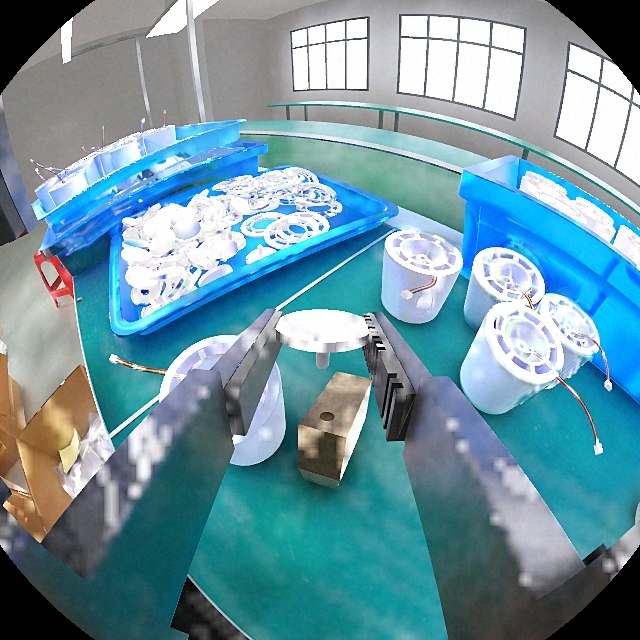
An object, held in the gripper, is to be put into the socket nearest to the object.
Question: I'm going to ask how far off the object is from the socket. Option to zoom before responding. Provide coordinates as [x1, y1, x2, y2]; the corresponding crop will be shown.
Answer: [240, 280, 390, 430]
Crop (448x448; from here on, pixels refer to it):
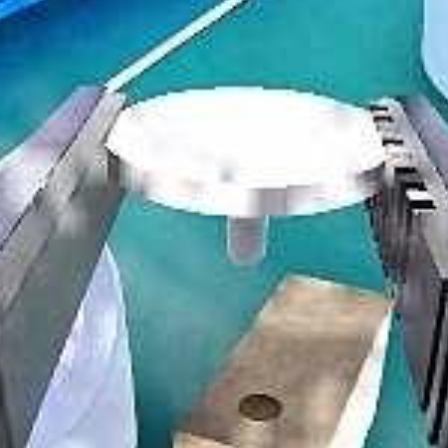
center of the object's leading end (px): x=246, y=259
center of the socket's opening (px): x=260, y=407
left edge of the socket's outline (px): x=237, y=405
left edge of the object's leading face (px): x=226, y=259
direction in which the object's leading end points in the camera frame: [-0.02, 0.95, 0.30]

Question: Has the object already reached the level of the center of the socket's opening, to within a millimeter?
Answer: no
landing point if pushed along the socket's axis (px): x=236, y=407
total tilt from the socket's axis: 2°
